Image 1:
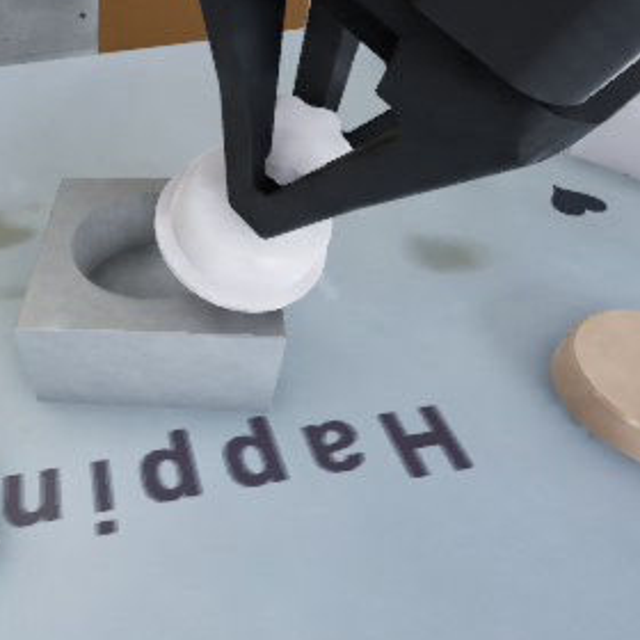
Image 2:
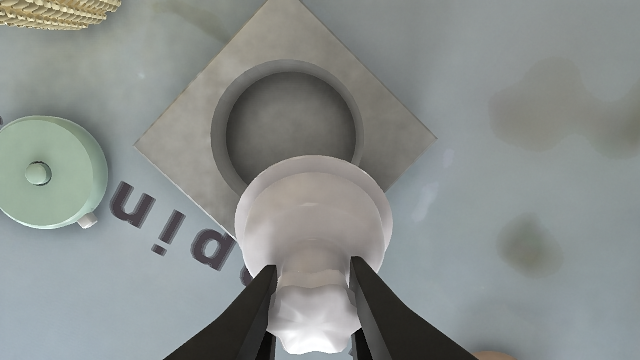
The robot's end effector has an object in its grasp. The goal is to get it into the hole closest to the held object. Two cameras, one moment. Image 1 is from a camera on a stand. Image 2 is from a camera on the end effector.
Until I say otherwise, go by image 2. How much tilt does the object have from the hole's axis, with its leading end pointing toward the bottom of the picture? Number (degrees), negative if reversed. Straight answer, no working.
-21
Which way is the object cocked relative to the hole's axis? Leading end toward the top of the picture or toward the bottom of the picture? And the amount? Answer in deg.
21° up
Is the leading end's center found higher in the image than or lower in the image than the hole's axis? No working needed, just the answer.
lower
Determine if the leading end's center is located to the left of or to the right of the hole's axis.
right
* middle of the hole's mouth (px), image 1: (153, 240)
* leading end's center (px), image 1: (238, 234)
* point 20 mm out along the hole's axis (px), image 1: (151, 192)
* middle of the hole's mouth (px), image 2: (287, 138)
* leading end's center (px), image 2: (313, 224)
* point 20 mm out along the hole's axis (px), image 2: (284, 137)
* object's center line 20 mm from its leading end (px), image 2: (313, 262)
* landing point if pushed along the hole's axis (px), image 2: (313, 215)
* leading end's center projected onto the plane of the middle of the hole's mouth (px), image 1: (234, 270)
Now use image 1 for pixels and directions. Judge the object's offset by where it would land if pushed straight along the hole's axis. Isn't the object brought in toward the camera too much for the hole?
Yes
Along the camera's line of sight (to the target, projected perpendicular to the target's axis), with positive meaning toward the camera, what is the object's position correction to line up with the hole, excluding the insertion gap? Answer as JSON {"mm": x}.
{"mm": -14.3}
